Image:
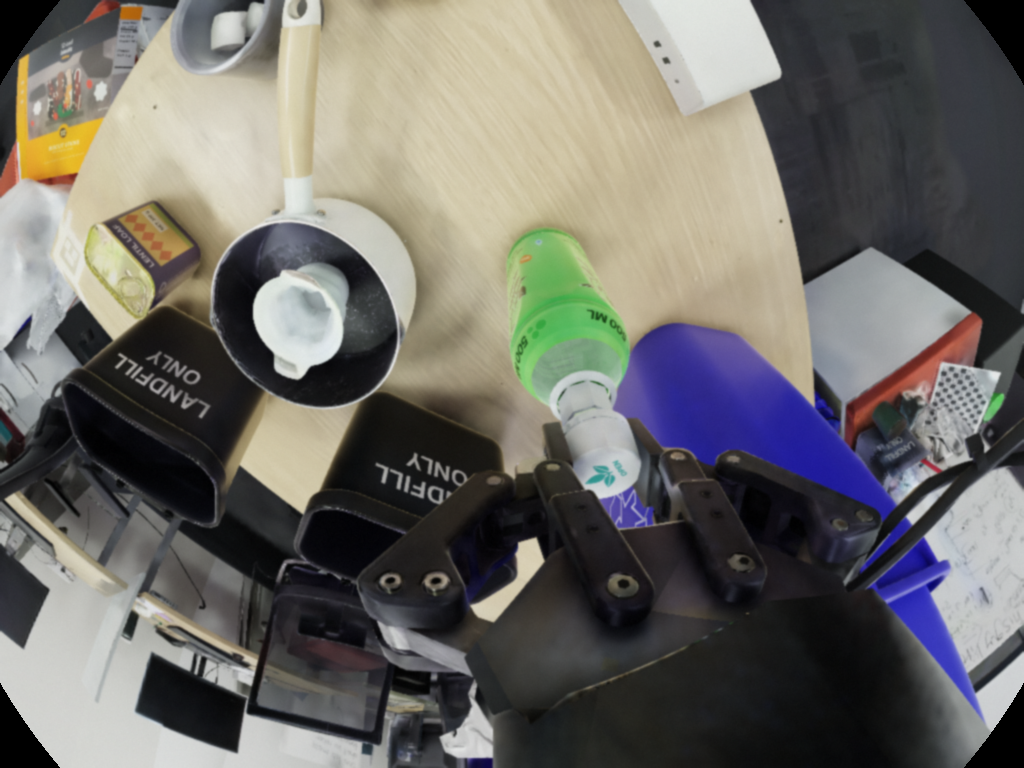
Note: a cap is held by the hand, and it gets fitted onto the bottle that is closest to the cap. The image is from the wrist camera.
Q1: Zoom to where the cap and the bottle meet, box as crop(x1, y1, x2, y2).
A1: crop(480, 390, 660, 570)
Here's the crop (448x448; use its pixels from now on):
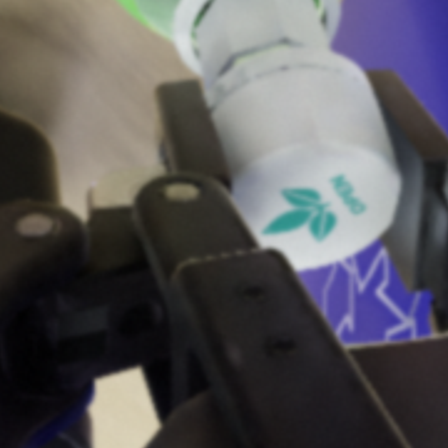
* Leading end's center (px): (283, 115)
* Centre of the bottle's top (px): (274, 92)
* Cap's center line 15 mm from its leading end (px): (301, 184)
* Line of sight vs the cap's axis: 46°
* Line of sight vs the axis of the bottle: 44°
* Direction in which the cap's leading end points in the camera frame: [-0.03, -0.60, 0.80]
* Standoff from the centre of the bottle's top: 12 mm
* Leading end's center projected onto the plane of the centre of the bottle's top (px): (271, 66)

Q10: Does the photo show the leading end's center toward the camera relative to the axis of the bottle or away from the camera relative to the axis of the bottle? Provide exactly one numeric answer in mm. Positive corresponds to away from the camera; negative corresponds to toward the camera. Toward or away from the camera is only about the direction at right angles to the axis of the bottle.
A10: -6
